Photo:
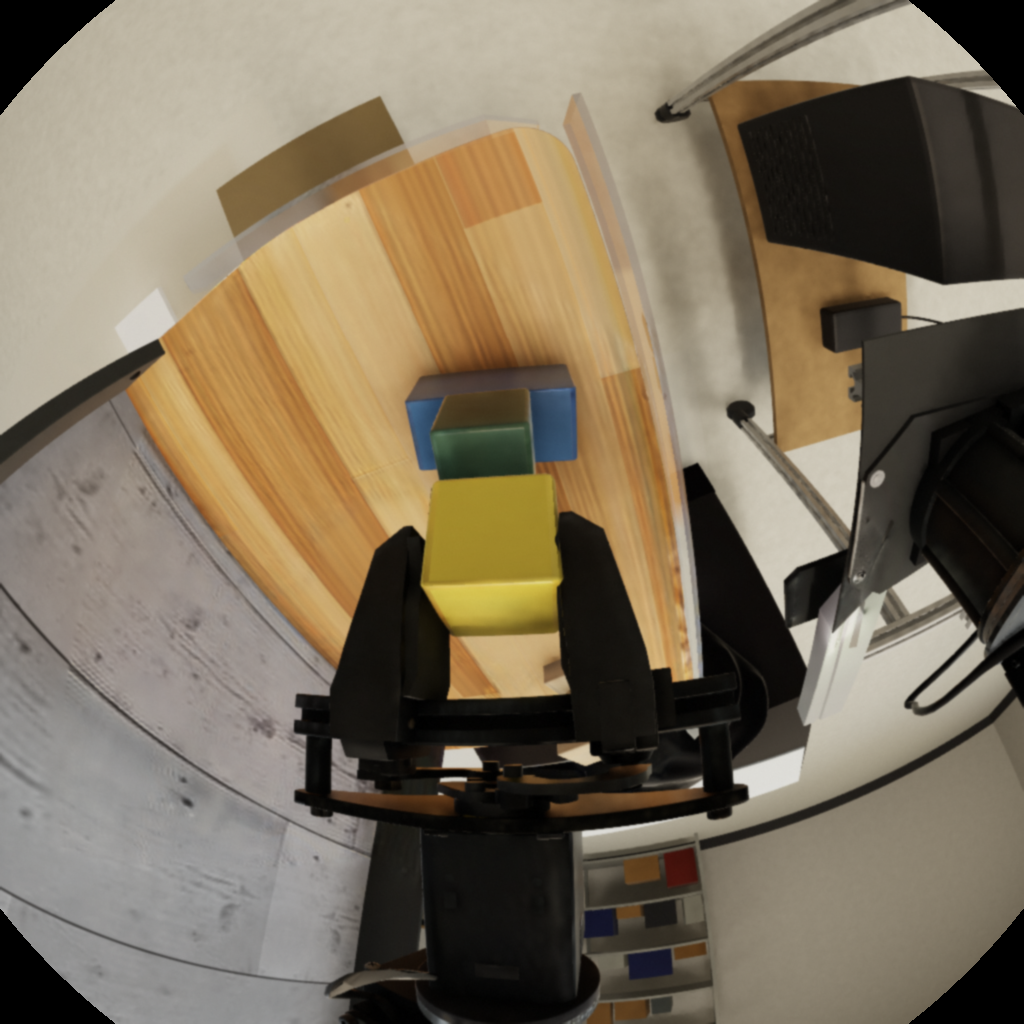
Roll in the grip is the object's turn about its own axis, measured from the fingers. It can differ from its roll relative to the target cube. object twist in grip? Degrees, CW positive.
+6°

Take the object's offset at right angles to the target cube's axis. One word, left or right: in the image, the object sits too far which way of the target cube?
right

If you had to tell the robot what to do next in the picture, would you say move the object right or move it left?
I'd say move it left.

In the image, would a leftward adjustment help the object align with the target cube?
Yes

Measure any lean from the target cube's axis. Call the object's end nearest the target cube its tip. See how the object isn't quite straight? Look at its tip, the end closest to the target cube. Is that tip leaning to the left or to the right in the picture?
Left

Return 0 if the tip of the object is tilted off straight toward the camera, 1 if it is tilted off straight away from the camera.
0

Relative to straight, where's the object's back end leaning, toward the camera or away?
It's leaning away from the camera.

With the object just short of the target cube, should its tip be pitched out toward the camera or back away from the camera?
Back away from the camera
